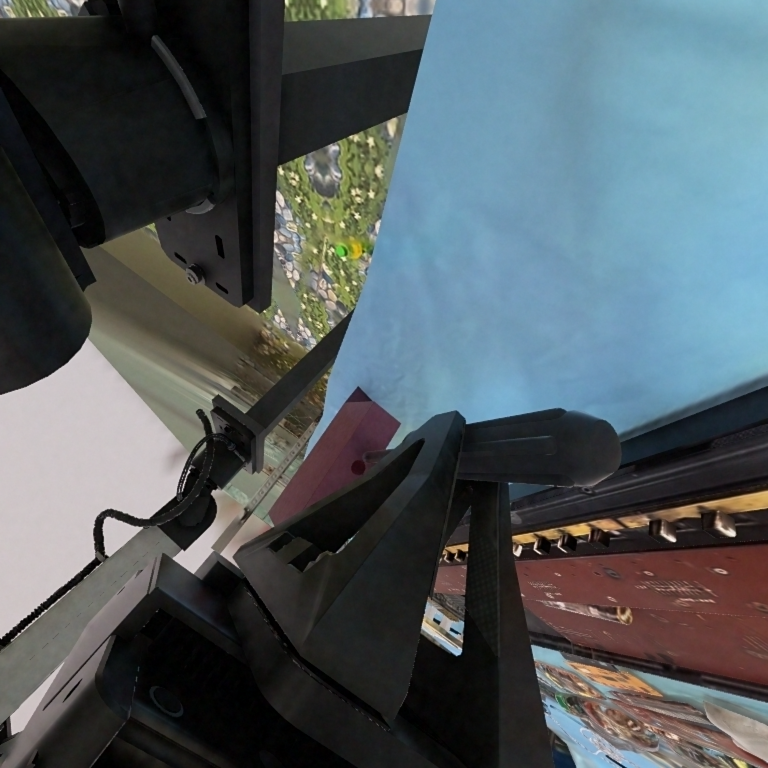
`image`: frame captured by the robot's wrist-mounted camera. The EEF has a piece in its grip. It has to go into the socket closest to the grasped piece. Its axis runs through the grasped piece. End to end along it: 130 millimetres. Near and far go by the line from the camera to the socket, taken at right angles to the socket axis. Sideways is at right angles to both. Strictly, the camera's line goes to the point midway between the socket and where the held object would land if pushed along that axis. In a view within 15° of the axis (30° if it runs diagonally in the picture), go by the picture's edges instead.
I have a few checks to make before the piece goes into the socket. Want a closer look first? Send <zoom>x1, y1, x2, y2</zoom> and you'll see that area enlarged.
<zoom>320, 410, 420, 510</zoom>
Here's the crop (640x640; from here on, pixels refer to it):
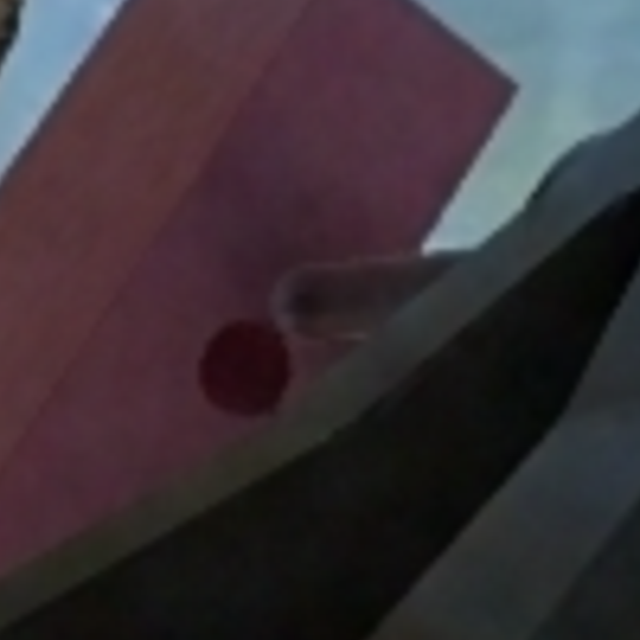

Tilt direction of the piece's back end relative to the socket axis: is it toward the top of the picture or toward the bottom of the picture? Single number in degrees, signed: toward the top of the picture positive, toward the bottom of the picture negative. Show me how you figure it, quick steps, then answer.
Leading end at [297, 304]
20 mm back along its center line: [404, 298]
If it were straight, that would be at [400, 336]
The difference has a component of 37.5 px toward the top of the picture
At about 12.9 px/mm, that's 37.5 / 12.9 = 2.9 mm
Its back end leans asin(2.9 / 20) = 8° that way, so its leading end points toward the bottom of the picture
=> +8

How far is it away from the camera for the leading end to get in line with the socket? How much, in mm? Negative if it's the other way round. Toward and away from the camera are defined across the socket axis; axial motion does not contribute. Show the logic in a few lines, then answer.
Leading end at [297, 304], socket at [246, 369]
Gap along the axis ≈ 1.7 mm
Pushed straight in, it lands at [289, 301]
Its miss has a component of 18.1 px further from the camera
Scale that way ≈ 10.33 px/mm
Offset = 18.1 / 10.33 = 1.8 mm
=> -1.8
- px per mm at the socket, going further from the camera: 10.4
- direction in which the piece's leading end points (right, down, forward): [-0.47, 0.21, 0.85]
